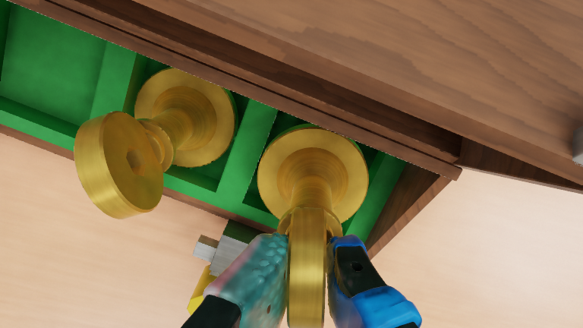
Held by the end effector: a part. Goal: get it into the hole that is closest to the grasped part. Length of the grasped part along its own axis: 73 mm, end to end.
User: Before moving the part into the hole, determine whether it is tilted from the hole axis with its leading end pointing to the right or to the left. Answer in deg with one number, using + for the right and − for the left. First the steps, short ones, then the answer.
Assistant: Leading end at (312, 175)
50 mm back along its center line: (308, 247)
If it were straight, that would be at (309, 244)
The difference has a component of 0.2 px to the left
At about 3.88 px/mm, that's 0.2 / 3.88 = 0.1 mm
Its back end leans asin(0.1 / 50) = 0° that way
Answer: 0
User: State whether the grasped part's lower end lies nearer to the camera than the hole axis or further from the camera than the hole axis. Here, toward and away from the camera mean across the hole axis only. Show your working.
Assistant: Leading end at (312, 175), hole at (313, 175)
Gap along the axis ≈ 4.2 mm
Pushed straight in, it lands at (312, 171)
Its miss has a component of 4.5 px nearer to the camera
Scale that way ≈ 2.46 px/mm
Offset = 4.5 / 2.46 = 1.8 mm
Answer: nearer
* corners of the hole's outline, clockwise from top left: (280, 102), (390, 146), (342, 242), (241, 203)
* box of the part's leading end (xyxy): [259, 123, 367, 223]
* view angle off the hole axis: 21 degrees
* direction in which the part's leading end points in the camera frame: [0.07, -0.34, 0.94]
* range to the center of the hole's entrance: 15.9 cm
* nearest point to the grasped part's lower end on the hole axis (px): (312, 179)
